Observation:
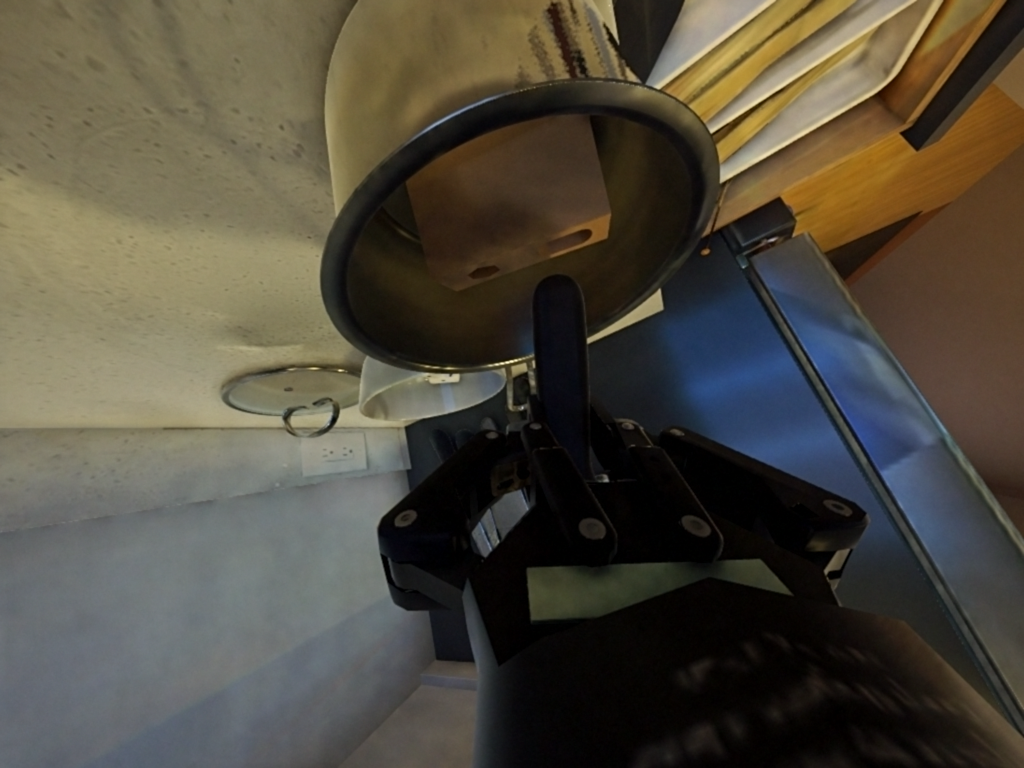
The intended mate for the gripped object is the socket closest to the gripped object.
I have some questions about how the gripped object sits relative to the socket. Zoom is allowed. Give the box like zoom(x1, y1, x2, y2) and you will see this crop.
zoom(390, 190, 710, 510)
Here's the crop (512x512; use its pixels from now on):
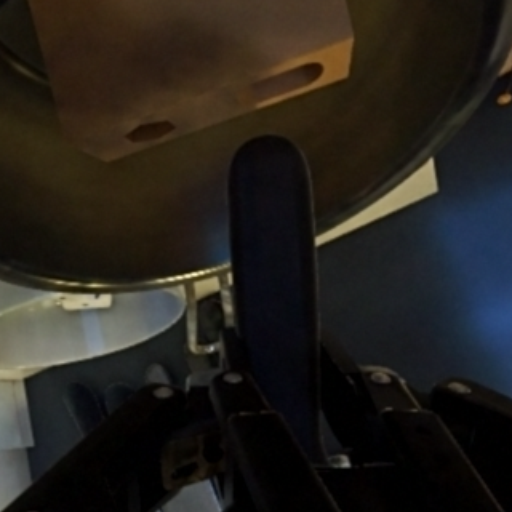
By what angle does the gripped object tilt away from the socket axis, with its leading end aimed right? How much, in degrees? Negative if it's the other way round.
9
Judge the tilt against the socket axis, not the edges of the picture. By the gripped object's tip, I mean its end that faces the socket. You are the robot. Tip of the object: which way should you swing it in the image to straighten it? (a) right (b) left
b
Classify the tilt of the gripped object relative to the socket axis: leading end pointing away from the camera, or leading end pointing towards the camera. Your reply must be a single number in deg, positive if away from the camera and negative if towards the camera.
14
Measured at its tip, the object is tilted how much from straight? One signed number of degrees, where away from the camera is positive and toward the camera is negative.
+14°
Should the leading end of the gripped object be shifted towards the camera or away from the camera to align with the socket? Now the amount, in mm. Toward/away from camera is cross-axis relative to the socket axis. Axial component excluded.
Towards, 1.8 mm
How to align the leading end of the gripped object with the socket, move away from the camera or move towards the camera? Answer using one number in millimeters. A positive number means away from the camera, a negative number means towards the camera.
-1.8
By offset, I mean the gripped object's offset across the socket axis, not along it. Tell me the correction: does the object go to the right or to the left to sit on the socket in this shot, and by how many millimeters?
To the right, 9.6 millimeters
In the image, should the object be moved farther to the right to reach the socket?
Yes
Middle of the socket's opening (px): [280, 85]
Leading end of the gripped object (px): [264, 139]
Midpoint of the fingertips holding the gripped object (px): [272, 353]
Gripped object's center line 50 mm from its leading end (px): [274, 273]
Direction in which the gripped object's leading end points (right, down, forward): [-0.04, -0.99, 0.15]
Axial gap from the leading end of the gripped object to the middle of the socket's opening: 16.0 mm
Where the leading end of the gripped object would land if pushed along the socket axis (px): [254, 95]
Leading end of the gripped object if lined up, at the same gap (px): [290, 129]
